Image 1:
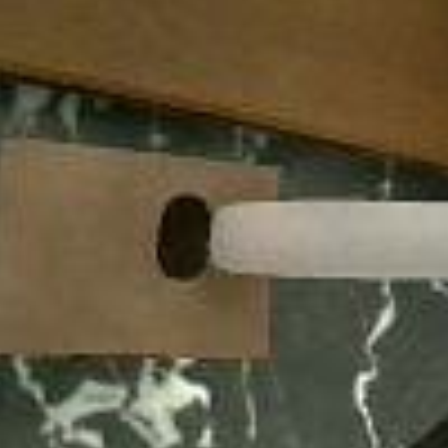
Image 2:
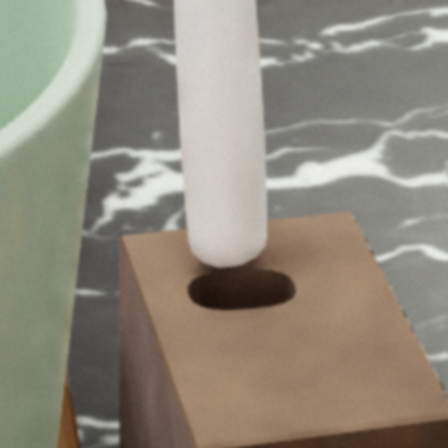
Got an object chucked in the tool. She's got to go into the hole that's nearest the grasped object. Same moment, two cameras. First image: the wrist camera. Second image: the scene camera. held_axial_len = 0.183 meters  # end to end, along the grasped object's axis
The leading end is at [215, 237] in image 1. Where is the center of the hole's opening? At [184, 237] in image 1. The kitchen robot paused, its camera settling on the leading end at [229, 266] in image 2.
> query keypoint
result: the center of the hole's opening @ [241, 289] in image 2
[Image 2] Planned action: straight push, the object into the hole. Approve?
No. Tilt the object's rear end 5° right and 11° to the near side, pivoting on its leading end. Shift the object 2.1 mm right and 6.4 mm to the near side. Then slide it straight in.
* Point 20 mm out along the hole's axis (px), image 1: [216, 239]
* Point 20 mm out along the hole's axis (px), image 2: [245, 185]
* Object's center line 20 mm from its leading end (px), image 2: [223, 152]
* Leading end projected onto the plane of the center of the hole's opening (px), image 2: [229, 267]
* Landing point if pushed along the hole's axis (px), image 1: [215, 237]

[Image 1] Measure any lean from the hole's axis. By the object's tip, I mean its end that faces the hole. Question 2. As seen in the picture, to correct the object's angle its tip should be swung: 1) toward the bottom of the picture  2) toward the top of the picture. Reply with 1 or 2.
2

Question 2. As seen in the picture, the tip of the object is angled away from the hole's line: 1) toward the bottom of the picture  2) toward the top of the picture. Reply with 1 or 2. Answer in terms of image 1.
1
